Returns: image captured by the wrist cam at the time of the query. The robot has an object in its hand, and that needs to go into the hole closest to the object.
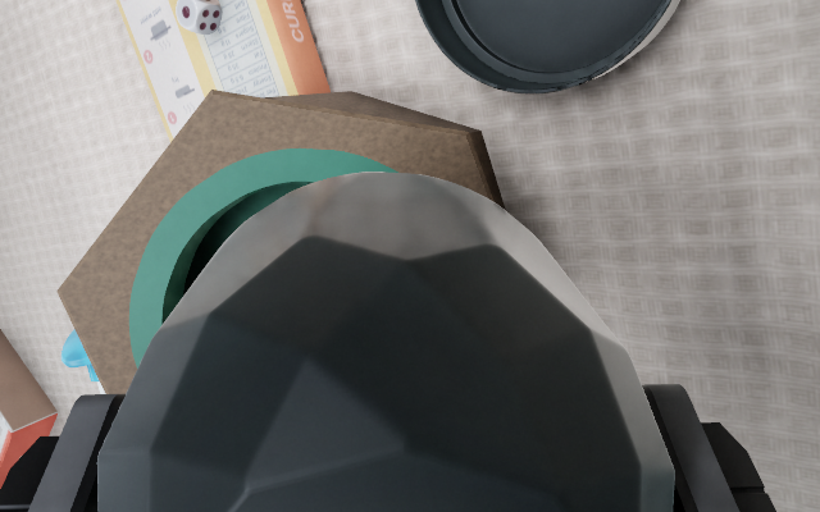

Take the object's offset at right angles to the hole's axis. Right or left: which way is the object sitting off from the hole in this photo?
right
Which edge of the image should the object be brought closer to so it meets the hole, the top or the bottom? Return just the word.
bottom
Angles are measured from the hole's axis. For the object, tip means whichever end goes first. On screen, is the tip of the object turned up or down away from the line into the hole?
up
